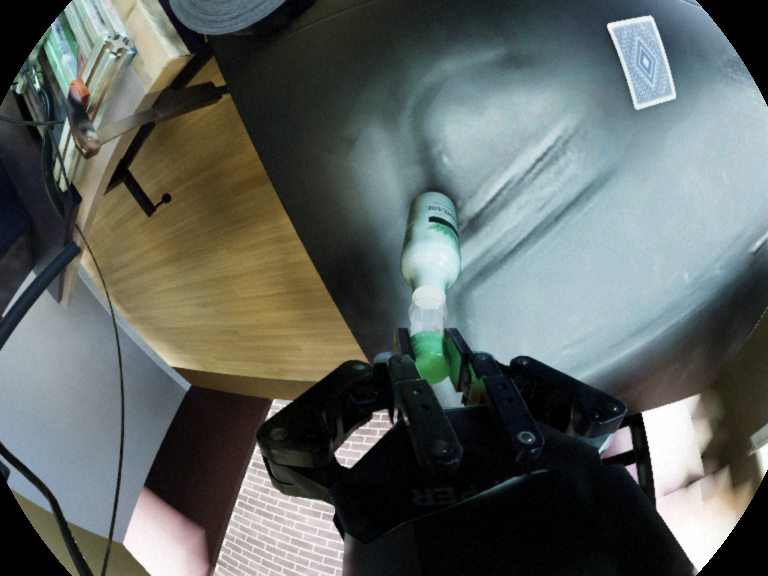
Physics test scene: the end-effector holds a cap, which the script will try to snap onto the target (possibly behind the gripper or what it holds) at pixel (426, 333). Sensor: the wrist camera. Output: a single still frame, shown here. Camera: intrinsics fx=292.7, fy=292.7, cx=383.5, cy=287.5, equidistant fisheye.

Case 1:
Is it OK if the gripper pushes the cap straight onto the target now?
No. Swing the cap's back end 12° to the left and 14° further from the camera, pivoting on its leading end. Then guide it straight on.
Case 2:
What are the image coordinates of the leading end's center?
[425, 347]
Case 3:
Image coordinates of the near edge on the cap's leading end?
[425, 330]
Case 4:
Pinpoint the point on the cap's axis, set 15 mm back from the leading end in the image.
[429, 365]
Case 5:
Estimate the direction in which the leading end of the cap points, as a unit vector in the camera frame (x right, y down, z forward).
[-0.04, -0.47, 0.88]
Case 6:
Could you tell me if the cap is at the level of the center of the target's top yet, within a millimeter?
No
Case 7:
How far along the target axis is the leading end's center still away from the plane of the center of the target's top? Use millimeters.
11.0 mm
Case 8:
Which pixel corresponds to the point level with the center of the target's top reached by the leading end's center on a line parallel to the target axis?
[426, 333]
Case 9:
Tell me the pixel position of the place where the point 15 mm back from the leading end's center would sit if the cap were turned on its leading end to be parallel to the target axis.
[423, 369]
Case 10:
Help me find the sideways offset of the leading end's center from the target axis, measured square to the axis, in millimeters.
0.4 mm
